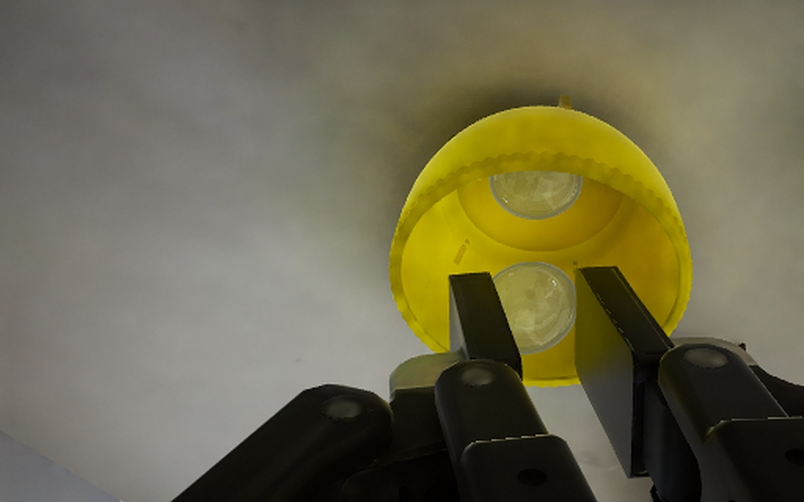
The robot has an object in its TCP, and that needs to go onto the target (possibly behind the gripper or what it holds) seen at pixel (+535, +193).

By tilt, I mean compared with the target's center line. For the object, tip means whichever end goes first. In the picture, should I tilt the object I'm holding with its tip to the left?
No

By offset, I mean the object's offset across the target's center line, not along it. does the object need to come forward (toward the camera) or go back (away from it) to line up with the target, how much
forward, 2.5 mm

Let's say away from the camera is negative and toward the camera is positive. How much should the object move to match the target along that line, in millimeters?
+2.5 mm

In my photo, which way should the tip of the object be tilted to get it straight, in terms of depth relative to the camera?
Toward the camera

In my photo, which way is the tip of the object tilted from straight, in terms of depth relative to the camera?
Away from the camera

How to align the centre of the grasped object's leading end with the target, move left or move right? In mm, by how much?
1.2 mm right

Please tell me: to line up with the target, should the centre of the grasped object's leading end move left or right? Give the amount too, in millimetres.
1.2 mm right
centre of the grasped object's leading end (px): (525, 300)
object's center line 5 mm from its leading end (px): (530, 316)
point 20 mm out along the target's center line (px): (533, 252)
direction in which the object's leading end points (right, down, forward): [-0.08, -0.56, 0.82]
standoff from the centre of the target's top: 31.1 mm
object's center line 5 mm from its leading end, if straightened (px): (524, 318)
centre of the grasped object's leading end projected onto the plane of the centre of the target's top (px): (529, 202)
